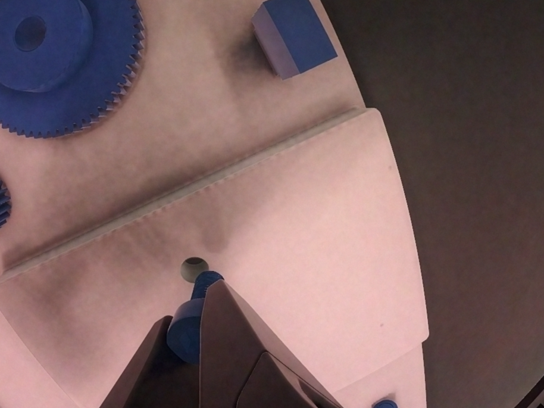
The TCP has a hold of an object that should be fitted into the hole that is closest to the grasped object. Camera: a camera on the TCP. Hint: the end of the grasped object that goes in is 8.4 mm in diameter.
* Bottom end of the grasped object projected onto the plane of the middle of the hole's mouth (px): [207, 265]
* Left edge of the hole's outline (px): [180, 271]
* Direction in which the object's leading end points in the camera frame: [0.08, -0.15, 0.99]

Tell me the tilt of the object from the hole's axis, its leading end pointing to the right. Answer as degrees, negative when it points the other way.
8.2

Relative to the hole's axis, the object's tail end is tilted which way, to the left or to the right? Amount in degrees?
8.2° left
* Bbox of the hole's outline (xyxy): [180, 257, 209, 283]
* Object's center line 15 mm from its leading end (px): [204, 310]
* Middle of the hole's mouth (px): [194, 270]

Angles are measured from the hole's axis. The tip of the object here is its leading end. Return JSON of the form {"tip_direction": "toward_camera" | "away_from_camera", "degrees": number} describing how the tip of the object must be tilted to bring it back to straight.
{"tip_direction": "toward_camera", "degrees": 2.7}

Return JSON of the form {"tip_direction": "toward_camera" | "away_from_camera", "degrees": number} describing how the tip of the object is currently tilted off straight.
{"tip_direction": "away_from_camera", "degrees": 2.7}
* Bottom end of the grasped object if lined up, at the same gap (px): [195, 288]

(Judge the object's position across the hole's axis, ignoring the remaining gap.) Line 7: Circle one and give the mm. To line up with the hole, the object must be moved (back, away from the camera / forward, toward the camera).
Back, away from the camera, 1.4 mm

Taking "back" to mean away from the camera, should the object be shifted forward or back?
back
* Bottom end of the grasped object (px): [210, 283]
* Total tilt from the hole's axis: 8.6°
